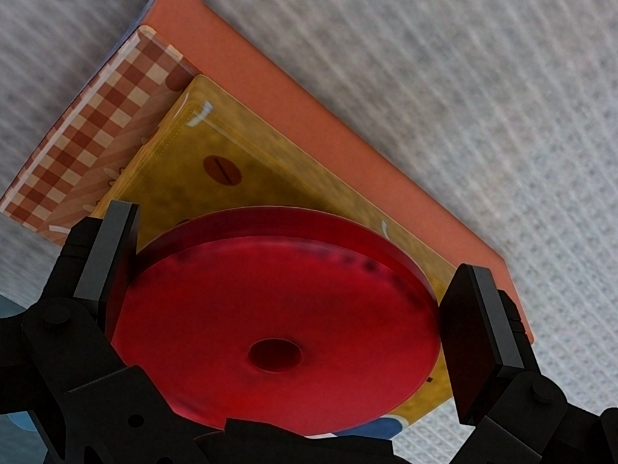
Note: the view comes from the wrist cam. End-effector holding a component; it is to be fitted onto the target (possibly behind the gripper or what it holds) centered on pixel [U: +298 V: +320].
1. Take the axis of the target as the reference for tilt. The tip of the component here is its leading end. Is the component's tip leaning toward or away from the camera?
It's leaning toward the camera.
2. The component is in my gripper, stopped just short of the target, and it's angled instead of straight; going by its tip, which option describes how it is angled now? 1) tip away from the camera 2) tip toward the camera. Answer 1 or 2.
2
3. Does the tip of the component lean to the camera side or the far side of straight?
It leans to the camera side, by 5°.
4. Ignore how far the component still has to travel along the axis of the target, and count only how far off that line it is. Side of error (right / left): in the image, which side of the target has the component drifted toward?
Left
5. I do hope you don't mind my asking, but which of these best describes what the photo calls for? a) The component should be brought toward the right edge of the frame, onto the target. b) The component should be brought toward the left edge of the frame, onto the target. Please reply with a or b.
a
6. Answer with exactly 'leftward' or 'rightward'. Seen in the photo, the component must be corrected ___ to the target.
rightward
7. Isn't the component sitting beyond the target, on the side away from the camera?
No
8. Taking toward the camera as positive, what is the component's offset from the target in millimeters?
25 mm
